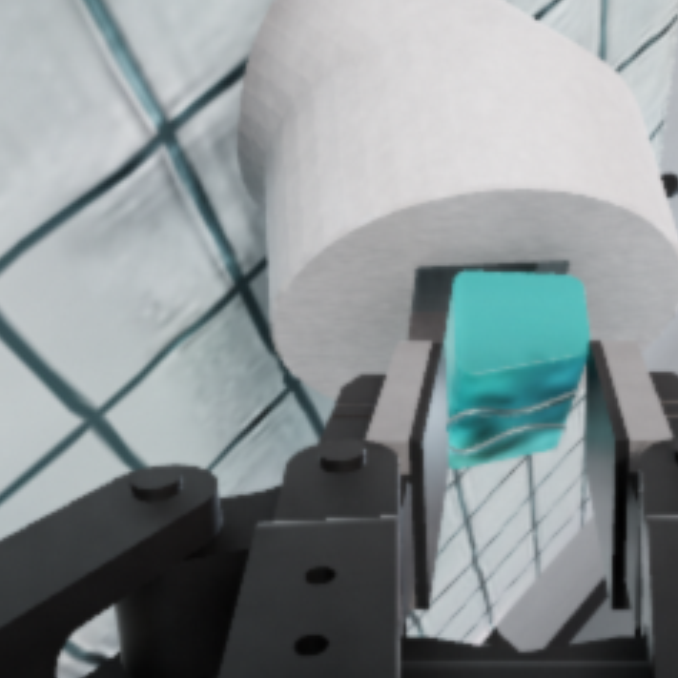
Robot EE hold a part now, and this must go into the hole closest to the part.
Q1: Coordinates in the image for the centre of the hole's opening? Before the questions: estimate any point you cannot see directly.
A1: [481, 321]
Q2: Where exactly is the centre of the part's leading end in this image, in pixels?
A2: [506, 325]
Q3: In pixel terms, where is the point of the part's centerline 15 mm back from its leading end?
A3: [511, 404]
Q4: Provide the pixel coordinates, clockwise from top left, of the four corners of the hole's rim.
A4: [416, 267], [571, 260], [537, 367], [403, 375]
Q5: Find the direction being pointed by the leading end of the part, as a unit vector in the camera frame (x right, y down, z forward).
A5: [-0.04, -0.80, 0.60]
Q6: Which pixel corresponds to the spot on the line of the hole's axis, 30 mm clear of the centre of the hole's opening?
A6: [510, 490]
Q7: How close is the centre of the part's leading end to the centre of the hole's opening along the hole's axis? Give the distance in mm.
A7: 1.8 mm
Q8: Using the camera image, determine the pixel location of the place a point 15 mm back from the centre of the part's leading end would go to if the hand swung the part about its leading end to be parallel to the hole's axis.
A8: [521, 406]
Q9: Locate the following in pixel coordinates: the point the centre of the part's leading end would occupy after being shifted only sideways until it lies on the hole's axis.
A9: [483, 330]
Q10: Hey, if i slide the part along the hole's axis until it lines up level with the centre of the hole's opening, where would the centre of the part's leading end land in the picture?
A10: [504, 315]
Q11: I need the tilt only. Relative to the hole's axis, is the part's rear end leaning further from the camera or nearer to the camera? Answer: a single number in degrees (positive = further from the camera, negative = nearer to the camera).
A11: -4
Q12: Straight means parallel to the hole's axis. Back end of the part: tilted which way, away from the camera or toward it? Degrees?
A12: Toward the camera, 4°
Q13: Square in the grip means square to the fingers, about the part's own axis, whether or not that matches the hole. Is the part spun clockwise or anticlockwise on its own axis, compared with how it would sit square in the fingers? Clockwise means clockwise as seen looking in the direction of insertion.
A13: clockwise
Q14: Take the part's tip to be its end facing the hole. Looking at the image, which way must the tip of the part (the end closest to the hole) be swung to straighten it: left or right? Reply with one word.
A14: left
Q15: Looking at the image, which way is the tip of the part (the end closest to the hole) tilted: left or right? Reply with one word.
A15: right
